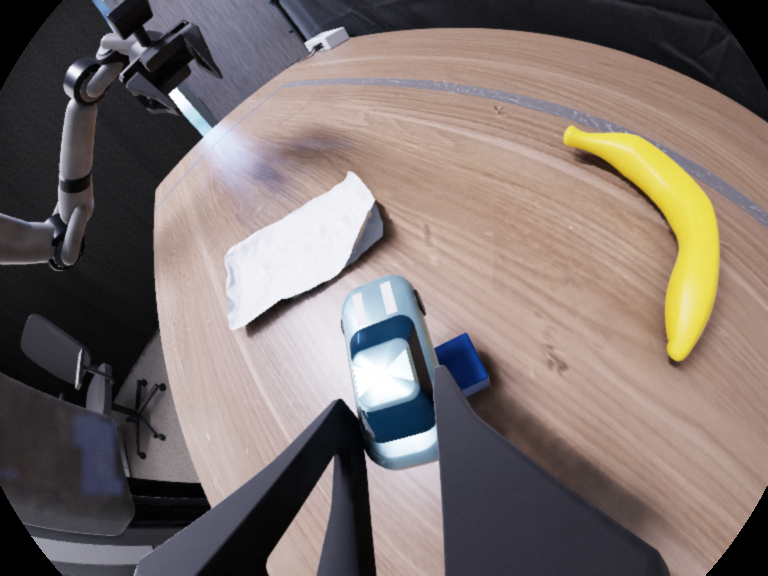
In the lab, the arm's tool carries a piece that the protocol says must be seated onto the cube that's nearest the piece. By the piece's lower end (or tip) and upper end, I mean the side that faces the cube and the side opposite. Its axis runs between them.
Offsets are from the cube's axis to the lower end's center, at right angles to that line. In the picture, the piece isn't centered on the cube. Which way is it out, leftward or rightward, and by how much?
Leftward, 15.7 mm
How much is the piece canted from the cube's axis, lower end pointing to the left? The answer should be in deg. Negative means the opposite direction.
0
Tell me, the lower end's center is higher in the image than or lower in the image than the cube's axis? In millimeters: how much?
7.6 mm lower
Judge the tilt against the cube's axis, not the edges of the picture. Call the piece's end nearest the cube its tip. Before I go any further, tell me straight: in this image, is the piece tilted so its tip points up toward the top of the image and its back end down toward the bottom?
No
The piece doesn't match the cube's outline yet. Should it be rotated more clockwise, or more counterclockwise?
It should be rotated more counterclockwise.
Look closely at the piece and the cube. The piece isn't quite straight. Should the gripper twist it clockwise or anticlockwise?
anticlockwise
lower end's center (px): [399, 370]
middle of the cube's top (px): [453, 365]
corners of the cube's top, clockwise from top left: [419, 354], [466, 330], [490, 376], [439, 401]
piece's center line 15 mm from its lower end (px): [384, 358]
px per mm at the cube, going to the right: 2.1
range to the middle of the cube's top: 14.3 cm
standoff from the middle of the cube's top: 33.6 mm
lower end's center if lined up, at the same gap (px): [439, 345]
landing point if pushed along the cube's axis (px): [422, 384]
